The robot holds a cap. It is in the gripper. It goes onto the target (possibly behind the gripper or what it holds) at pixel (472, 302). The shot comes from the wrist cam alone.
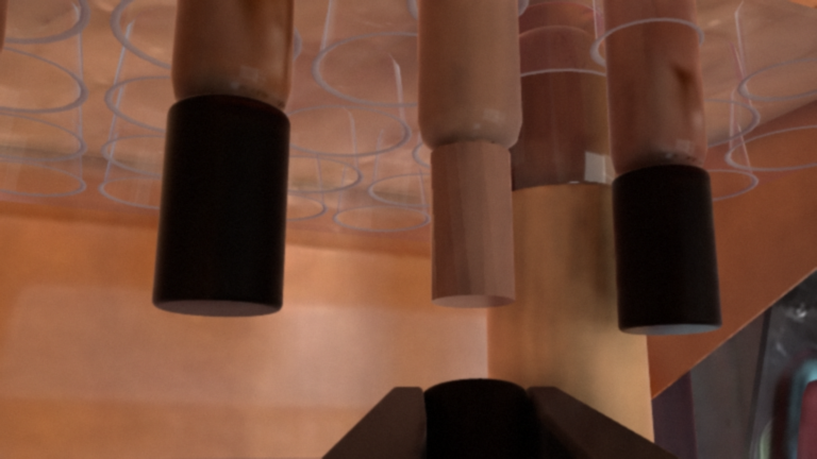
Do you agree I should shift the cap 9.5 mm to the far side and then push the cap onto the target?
No. That move goes the wrong way. Swing the cap's tail end 14° to the far side, pivoting on its leading end. Shift the cap 9.5 mm to the near side. Then slide it straight on.
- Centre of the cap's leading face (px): (473, 392)
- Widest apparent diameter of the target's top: 84 px
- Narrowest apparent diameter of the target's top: 13 px
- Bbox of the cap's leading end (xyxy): [421, 376, 526, 406]
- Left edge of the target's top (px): (430, 302)
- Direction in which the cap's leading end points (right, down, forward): [-0.01, -0.88, 0.47]
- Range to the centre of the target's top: 10.2 cm
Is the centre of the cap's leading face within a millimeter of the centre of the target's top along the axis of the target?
No
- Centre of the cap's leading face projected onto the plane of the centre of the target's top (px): (472, 312)
